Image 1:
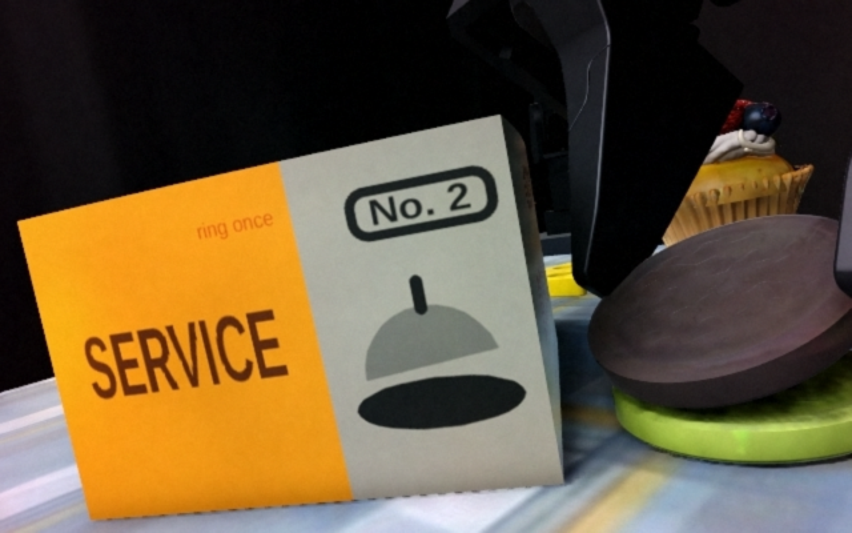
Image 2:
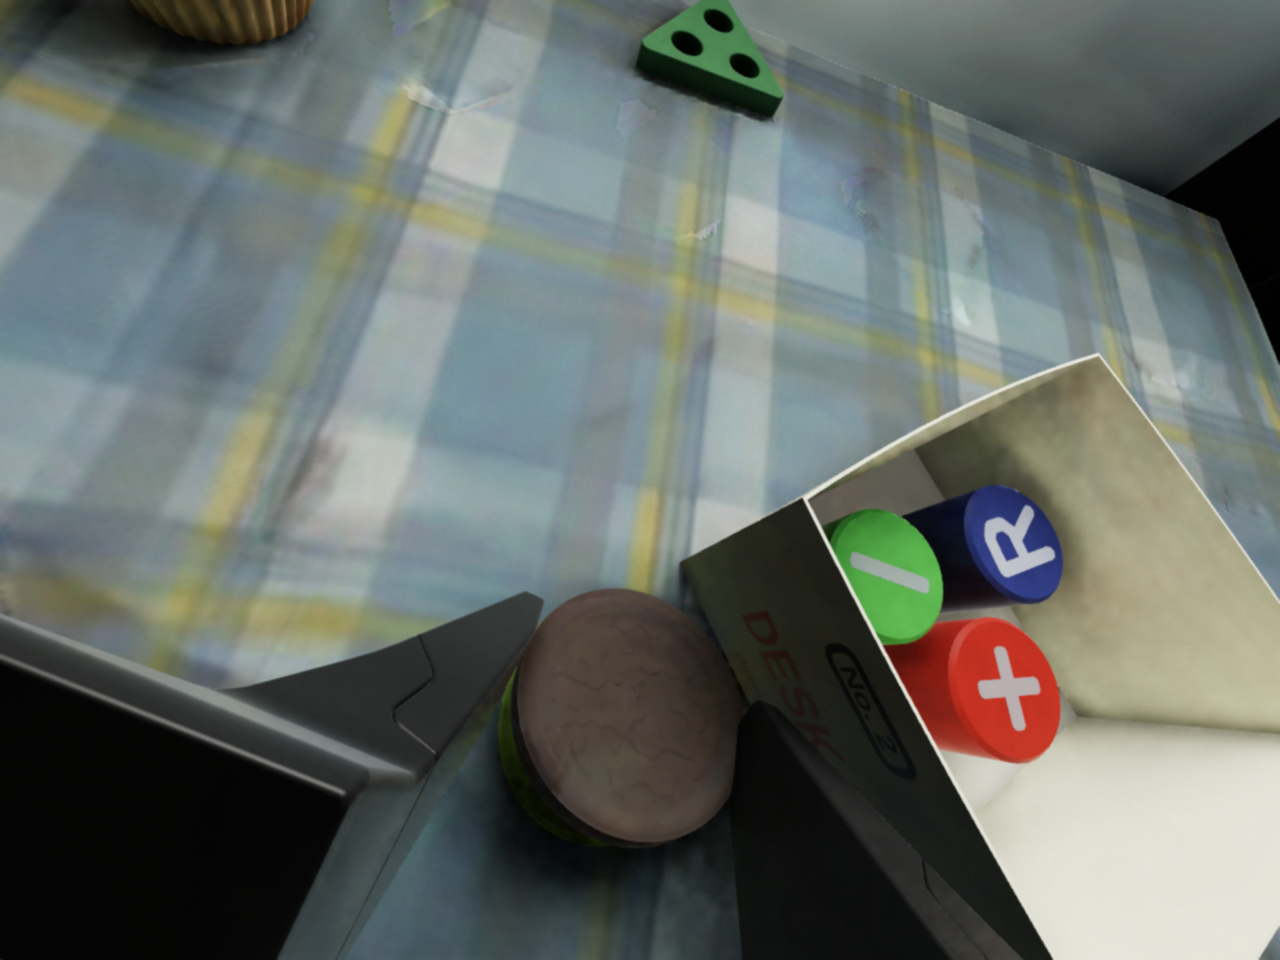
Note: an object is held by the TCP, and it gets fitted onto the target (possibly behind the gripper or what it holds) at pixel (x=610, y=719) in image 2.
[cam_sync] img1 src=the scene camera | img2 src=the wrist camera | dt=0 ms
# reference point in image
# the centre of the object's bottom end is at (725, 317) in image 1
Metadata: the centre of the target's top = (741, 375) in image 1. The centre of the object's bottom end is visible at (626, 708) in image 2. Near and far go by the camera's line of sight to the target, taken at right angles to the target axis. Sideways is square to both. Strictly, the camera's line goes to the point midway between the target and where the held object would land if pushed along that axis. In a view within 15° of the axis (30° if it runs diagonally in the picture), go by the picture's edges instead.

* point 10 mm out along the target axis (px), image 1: (733, 319)
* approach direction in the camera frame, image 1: [0.18, 0.98, 0.08]
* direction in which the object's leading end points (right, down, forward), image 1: [0.53, 0.80, 0.27]
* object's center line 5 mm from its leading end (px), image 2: (636, 698)
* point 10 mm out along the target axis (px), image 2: (622, 724)
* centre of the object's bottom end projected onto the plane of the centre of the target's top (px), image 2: (613, 704)
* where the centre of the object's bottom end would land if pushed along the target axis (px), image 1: (734, 380)

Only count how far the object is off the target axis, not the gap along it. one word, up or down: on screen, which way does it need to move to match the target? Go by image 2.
down

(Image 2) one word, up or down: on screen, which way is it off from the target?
up

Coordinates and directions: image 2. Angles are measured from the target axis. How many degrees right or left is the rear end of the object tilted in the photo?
9° right.

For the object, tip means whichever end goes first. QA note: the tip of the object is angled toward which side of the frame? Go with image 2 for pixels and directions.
Left

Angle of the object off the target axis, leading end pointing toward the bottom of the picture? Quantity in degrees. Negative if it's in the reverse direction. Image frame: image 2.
23

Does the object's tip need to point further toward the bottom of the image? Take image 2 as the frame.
No

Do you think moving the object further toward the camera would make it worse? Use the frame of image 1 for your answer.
Yes

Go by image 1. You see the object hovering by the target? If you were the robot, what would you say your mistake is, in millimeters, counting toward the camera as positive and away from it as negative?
+2.7 mm

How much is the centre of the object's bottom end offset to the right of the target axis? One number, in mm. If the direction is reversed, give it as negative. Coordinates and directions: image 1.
-1.2
